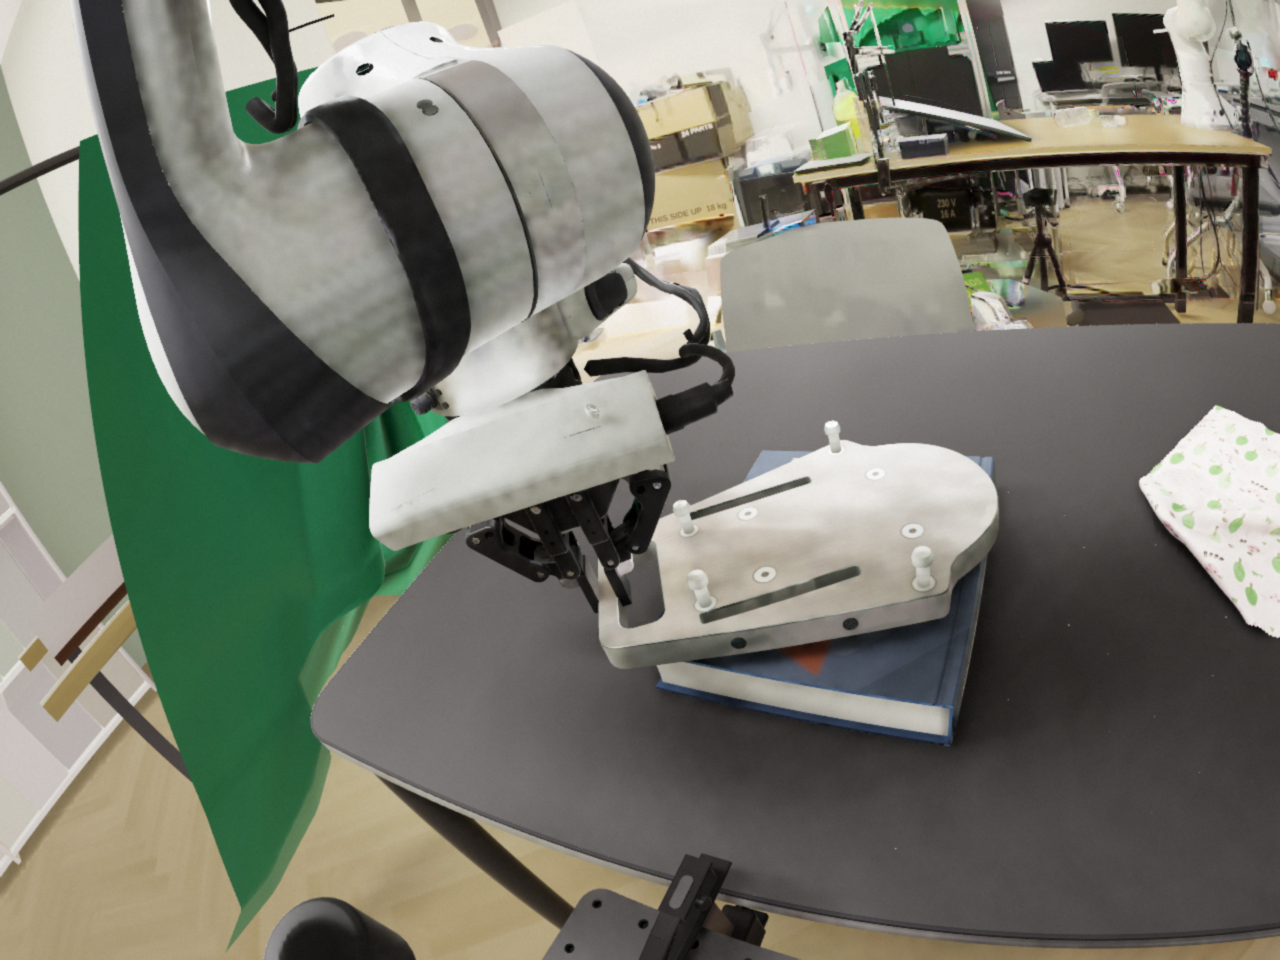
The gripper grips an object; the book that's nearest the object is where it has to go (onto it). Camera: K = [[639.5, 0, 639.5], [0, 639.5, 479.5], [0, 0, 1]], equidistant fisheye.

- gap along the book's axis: 10 mm
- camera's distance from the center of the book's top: 46.0 cm
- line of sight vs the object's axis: 50 degrees

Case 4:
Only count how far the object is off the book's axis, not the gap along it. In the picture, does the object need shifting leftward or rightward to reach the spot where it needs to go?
It needs shifting rightward.

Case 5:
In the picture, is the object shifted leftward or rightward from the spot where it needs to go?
It's shifted leftward.
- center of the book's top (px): (822, 545)
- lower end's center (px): (803, 554)

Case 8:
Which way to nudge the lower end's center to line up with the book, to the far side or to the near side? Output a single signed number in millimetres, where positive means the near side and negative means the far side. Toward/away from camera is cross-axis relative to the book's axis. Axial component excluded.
-17

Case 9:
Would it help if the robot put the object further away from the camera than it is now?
Yes

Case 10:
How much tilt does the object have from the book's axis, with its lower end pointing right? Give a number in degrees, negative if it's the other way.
0
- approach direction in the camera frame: [0.31, 0.81, 0.50]
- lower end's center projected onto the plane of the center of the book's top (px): (805, 564)
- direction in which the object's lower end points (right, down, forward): [0.31, 0.81, 0.49]
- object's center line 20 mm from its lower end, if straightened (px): (798, 532)
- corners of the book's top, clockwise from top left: (761, 450), (966, 454), (914, 700), (636, 649)
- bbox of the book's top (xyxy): [636, 450, 966, 700]

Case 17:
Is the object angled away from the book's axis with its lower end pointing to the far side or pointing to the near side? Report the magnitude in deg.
1 degree to the near side
